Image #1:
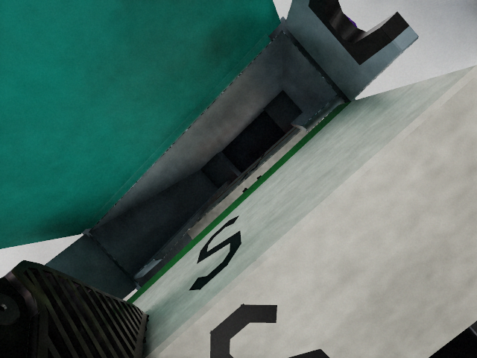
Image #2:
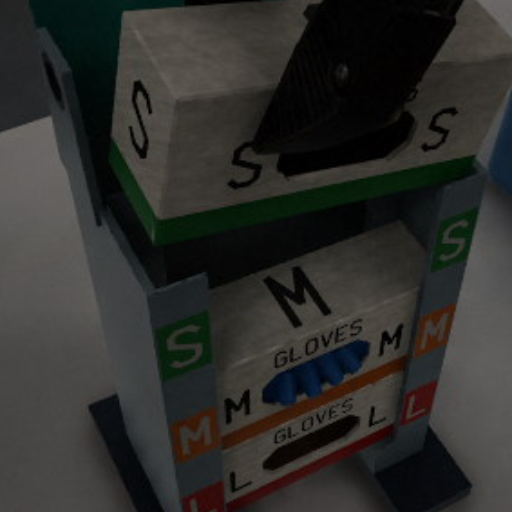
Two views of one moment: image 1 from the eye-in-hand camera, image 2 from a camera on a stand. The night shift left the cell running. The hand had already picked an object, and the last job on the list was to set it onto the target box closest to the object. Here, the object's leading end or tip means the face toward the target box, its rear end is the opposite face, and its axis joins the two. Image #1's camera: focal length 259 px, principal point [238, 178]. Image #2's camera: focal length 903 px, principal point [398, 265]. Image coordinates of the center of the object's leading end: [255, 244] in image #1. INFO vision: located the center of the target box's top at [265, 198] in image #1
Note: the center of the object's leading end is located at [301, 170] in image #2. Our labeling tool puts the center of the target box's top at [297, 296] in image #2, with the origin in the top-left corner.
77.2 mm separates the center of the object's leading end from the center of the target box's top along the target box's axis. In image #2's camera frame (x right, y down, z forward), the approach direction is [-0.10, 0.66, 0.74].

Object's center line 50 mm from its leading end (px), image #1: [269, 317]
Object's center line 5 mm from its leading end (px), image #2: [304, 161]
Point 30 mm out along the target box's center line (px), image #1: [262, 212]
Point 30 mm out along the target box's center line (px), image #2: [298, 252]
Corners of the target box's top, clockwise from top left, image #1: [184, 232], [320, 110], [363, 159], [220, 271]
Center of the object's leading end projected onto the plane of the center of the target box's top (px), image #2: [297, 294]
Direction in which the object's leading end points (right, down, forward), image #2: [-0.29, 0.65, 0.70]
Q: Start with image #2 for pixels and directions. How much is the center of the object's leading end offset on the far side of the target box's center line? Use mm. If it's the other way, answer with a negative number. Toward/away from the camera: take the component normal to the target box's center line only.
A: 1
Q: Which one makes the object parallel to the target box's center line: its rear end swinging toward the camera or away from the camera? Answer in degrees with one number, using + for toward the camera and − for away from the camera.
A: 0
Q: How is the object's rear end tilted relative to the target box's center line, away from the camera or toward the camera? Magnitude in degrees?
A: 0°
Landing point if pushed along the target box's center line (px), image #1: [265, 198]
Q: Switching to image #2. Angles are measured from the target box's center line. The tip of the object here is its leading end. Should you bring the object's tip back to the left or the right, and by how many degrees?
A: The right, 11°
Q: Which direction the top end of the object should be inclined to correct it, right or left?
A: It should be inclined to the left.
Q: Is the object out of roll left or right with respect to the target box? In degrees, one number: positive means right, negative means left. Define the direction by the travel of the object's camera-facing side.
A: 0
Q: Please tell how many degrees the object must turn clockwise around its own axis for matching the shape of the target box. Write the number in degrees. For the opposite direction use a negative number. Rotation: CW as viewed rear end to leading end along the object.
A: 0
